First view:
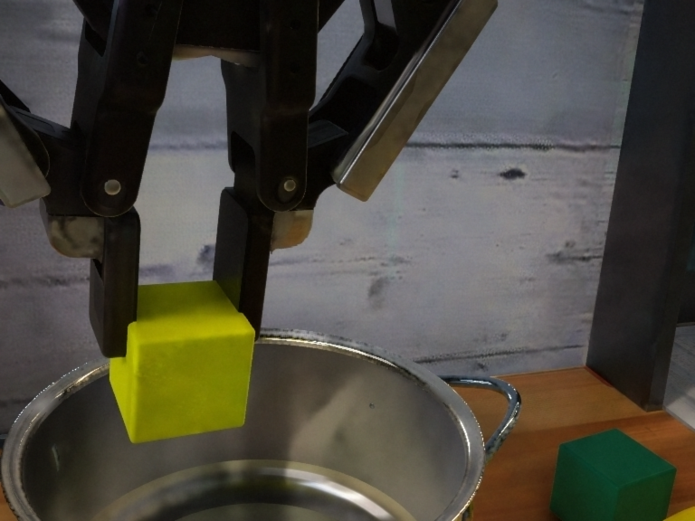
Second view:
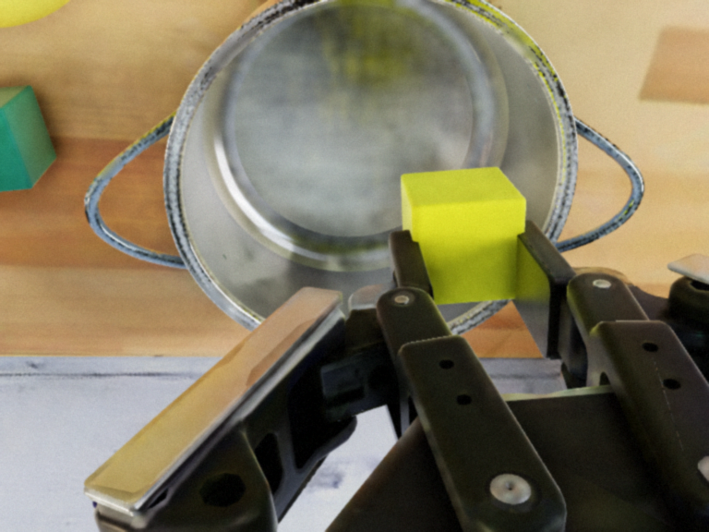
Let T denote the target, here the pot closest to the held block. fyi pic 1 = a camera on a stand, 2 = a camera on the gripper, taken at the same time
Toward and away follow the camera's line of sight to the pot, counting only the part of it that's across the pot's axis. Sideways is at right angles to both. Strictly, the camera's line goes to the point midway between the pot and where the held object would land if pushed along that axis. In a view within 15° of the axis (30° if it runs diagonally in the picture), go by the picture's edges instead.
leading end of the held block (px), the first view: x=175, y=403
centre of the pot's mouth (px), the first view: x=252, y=428
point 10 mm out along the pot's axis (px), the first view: x=252, y=397
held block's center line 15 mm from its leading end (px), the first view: x=178, y=355
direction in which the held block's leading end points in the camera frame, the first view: [-0.16, 0.91, 0.39]
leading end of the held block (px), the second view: x=449, y=215
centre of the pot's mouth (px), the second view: x=375, y=200
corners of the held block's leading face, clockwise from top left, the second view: x=400, y=173, x=498, y=165, x=495, y=254, x=403, y=262
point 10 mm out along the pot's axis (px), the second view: x=379, y=214
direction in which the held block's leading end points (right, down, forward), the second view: [-0.03, -0.44, 0.90]
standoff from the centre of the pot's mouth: 12 mm
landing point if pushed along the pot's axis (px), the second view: x=440, y=198
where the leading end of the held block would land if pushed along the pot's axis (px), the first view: x=176, y=441
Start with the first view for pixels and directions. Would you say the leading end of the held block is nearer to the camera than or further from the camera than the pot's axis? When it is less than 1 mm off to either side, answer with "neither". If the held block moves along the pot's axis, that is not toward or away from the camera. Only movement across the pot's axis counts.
nearer
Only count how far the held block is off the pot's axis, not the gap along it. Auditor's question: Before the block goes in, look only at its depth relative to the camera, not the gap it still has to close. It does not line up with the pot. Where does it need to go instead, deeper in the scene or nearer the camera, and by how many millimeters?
Deeper in the scene, 4 mm
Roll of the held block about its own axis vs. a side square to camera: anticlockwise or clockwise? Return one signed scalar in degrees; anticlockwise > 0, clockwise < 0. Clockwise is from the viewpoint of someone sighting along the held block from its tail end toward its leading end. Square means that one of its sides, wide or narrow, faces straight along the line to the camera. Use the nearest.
+17
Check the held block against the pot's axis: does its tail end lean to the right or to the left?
right
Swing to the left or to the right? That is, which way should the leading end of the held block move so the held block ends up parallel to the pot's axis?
right
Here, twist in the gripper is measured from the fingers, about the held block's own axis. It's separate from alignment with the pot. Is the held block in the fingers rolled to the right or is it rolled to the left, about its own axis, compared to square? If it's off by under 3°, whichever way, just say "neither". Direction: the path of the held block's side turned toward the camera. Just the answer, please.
neither
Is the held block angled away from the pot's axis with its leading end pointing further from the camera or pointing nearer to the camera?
further
